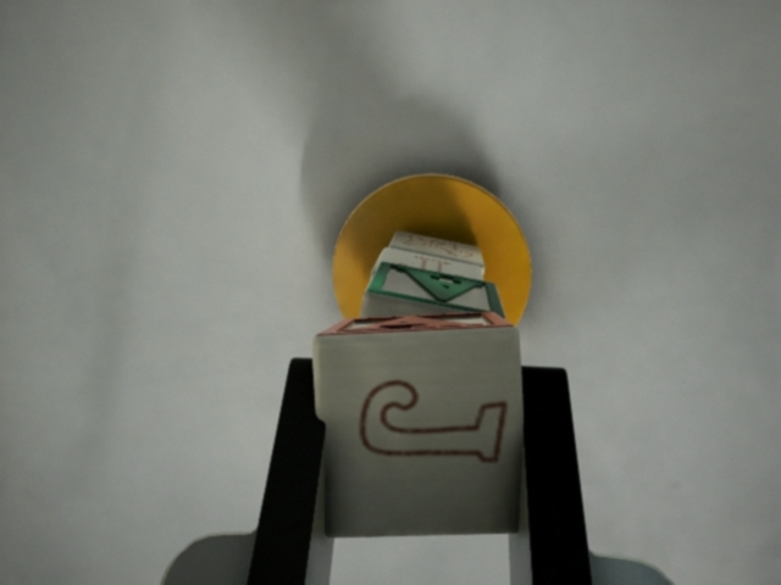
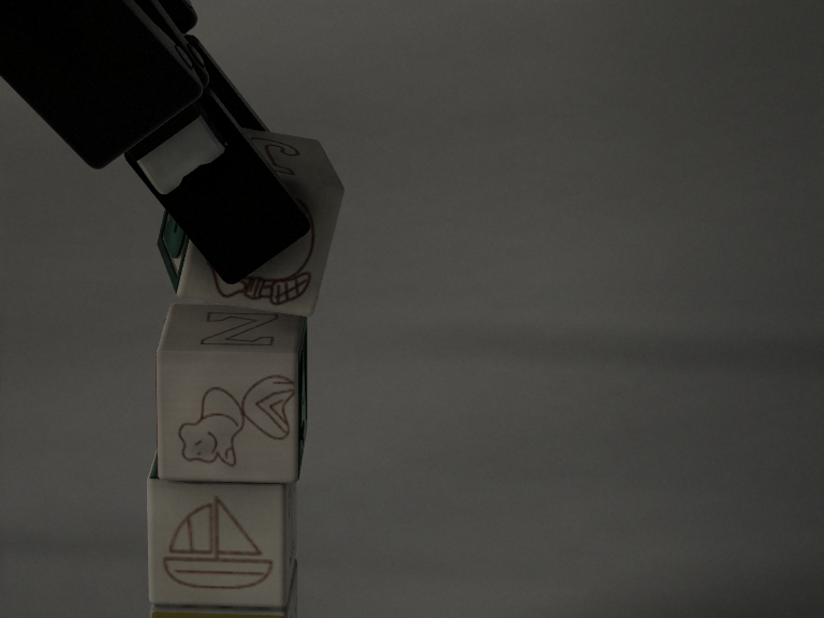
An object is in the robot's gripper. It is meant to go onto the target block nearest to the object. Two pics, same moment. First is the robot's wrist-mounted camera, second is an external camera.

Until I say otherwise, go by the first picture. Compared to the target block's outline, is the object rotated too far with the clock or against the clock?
against

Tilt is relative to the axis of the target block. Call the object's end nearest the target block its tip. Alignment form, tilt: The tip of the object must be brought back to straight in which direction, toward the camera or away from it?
The tip must be brought back 13° toward the camera.
